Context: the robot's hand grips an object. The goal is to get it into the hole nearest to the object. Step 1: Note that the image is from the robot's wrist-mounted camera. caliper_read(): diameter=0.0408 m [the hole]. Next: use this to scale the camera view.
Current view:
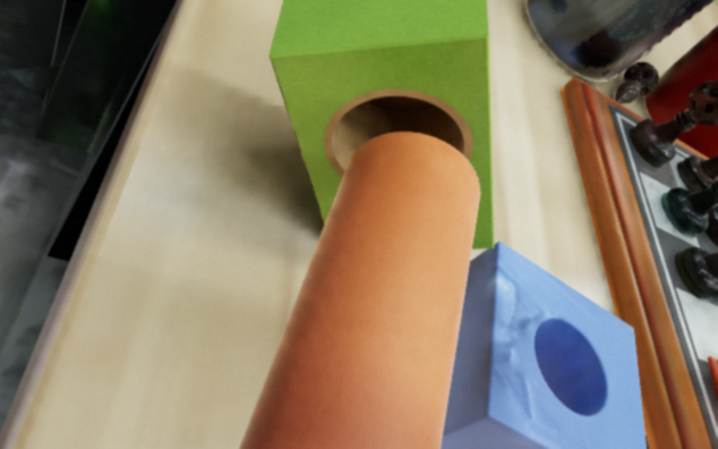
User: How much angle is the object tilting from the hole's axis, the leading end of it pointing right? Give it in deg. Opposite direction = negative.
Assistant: 9

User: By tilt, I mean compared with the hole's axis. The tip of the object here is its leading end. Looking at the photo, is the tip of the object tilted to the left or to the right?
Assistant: To the right.
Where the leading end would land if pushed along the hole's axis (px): [414, 120]

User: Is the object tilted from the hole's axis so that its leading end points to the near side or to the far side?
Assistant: Far side

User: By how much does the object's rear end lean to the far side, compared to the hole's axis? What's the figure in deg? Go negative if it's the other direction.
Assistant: -6

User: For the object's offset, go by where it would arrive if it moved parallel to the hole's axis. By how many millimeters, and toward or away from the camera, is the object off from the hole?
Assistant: 11.5 mm toward the camera.

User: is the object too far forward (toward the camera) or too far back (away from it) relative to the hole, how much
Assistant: too far forward, 11.5 mm

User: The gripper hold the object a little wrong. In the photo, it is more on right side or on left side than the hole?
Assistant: Right side

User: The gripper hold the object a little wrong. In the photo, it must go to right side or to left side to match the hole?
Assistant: Left side
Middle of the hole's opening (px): [397, 147]
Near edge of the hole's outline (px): [399, 96]
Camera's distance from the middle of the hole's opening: 21.1 cm
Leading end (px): [412, 186]
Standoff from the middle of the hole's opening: 26.3 mm
